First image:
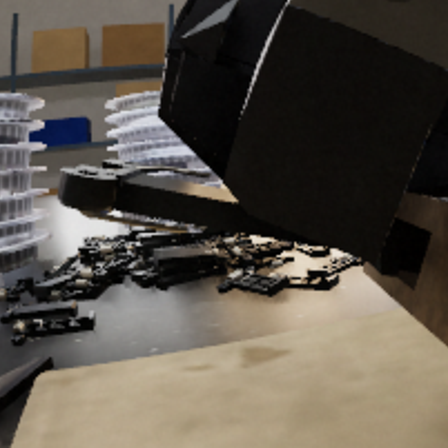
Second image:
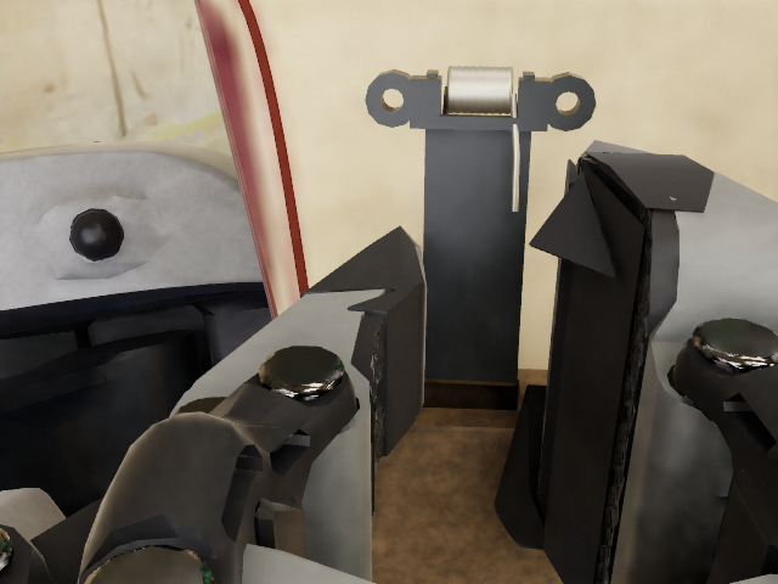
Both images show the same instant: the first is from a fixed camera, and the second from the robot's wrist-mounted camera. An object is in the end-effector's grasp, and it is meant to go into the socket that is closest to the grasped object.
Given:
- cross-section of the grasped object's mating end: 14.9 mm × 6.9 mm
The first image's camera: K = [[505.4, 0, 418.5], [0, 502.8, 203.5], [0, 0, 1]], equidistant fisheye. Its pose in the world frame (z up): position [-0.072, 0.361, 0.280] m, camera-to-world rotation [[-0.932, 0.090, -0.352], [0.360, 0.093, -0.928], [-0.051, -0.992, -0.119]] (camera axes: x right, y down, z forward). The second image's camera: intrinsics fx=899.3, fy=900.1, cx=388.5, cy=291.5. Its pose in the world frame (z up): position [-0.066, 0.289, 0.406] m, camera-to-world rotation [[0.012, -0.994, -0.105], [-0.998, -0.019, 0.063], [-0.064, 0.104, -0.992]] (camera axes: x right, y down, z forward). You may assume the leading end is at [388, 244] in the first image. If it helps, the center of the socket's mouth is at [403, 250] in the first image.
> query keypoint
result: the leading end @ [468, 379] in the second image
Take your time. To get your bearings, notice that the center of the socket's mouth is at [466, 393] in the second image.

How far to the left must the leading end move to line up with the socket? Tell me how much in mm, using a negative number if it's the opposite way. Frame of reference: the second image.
0.3
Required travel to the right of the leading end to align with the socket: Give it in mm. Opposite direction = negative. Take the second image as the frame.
-0.3
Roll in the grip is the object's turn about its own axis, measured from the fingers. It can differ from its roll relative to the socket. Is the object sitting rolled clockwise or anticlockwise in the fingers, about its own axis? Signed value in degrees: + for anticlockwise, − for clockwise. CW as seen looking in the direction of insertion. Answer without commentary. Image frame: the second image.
-1.3
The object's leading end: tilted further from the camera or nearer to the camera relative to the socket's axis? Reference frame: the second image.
nearer
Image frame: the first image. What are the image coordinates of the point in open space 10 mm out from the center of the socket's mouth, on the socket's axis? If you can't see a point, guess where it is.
[345, 235]
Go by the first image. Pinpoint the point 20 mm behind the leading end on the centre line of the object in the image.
[264, 224]
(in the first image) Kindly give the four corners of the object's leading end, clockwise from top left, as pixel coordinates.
[379, 217], [407, 232], [398, 277], [371, 255]
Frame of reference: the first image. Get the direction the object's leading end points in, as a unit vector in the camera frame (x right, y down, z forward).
[0.91, 0.18, 0.37]
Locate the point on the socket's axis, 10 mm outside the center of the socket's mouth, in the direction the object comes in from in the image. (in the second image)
[468, 338]
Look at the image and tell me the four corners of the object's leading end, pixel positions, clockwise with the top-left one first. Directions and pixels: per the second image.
[423, 367], [515, 371], [516, 391], [420, 386]
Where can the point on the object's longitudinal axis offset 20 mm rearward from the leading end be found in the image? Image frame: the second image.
[473, 260]
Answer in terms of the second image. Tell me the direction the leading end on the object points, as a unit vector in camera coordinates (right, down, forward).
[0.00, 0.93, 0.37]
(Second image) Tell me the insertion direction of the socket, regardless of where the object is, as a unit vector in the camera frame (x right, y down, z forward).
[0.02, 0.89, 0.45]
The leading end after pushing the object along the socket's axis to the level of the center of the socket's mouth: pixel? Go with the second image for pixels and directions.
[468, 393]
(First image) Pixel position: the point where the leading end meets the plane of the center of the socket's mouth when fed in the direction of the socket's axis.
[403, 248]
